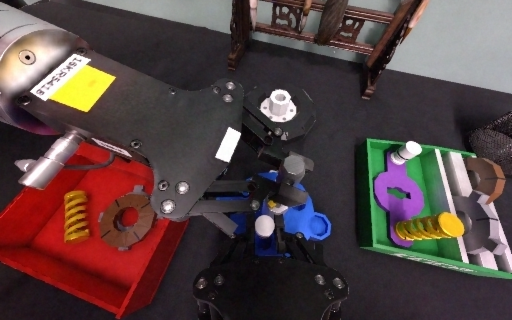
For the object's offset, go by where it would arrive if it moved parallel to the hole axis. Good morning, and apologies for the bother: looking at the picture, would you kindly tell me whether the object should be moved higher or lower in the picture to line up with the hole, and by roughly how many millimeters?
Lower, by 9.9 mm

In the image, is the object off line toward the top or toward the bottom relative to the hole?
Toward the top

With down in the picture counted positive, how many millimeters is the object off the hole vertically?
-9.9 mm
